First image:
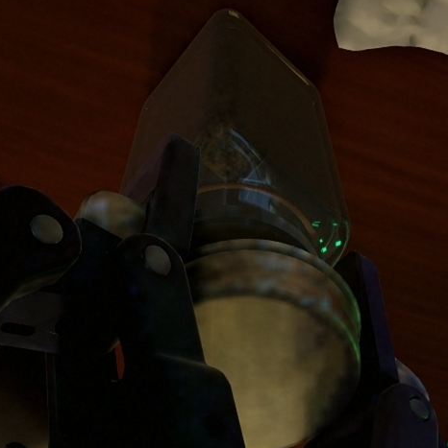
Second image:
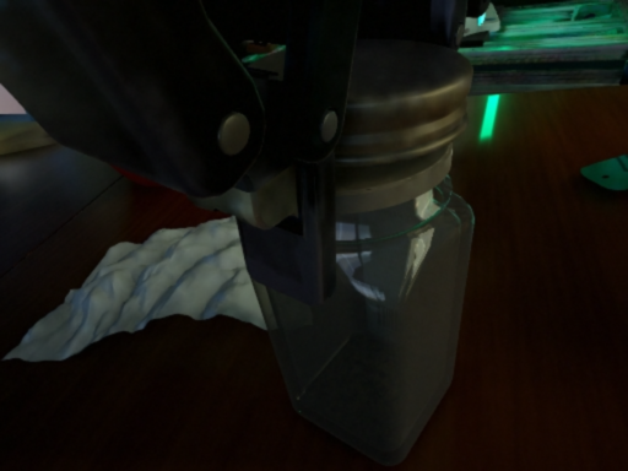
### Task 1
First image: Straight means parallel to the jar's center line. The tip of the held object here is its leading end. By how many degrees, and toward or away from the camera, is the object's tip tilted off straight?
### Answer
5 degrees, toward the camera.

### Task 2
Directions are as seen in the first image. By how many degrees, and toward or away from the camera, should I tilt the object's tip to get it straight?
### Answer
5 degrees, away from the camera.

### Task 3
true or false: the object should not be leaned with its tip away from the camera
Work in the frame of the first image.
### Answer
false

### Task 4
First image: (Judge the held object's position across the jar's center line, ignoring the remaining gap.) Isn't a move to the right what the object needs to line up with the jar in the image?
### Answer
No

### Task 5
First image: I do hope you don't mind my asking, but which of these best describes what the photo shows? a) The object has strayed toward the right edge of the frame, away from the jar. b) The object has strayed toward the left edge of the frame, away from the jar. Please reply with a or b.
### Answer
a

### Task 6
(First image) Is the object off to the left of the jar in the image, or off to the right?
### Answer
It's off to the right.

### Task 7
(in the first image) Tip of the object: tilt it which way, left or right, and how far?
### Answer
3° to the left

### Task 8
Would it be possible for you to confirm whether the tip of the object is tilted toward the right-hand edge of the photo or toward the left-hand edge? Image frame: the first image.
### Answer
It is tilted toward the right-hand edge.

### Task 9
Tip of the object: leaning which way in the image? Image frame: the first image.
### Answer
Right

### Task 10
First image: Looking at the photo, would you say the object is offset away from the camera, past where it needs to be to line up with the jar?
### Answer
Yes

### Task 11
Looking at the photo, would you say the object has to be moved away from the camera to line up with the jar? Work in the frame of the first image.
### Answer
No

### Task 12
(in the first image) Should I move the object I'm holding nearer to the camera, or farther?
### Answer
I should move it nearer.
